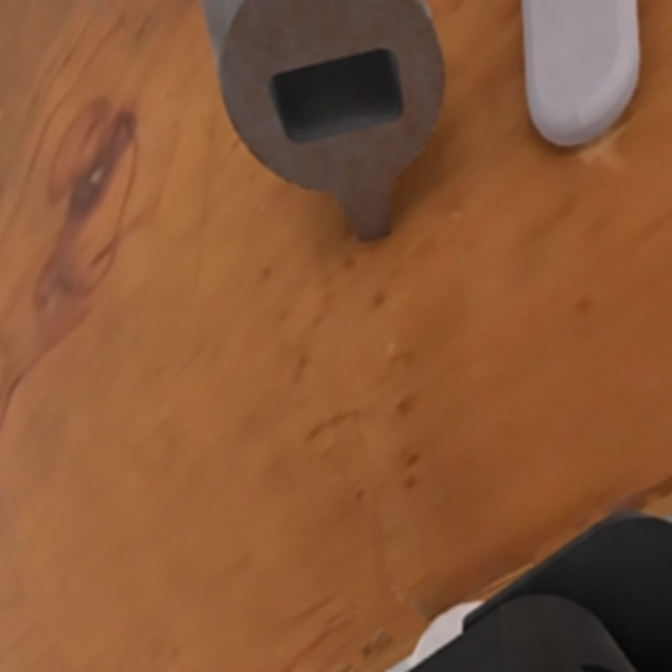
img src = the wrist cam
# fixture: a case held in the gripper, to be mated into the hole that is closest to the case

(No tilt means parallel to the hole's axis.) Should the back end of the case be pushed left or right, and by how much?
Left, 15°
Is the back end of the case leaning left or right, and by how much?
Right, 15°
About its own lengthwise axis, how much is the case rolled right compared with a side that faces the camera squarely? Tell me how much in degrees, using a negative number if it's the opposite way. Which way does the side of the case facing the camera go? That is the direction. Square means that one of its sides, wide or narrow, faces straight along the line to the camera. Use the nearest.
27
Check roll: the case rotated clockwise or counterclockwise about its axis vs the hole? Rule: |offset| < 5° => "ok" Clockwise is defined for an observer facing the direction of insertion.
clockwise
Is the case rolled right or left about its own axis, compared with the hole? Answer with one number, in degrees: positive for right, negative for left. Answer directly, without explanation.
27
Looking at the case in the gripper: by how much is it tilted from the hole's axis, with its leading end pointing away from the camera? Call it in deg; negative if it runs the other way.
15
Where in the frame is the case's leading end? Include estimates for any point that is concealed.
(448, 616)
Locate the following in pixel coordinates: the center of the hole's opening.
(339, 99)
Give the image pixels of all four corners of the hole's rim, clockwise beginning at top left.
(262, 76), (395, 44), (405, 118), (289, 147)
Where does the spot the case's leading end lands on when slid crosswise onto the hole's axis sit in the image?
(478, 608)
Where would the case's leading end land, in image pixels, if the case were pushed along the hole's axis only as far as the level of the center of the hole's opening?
(313, 104)
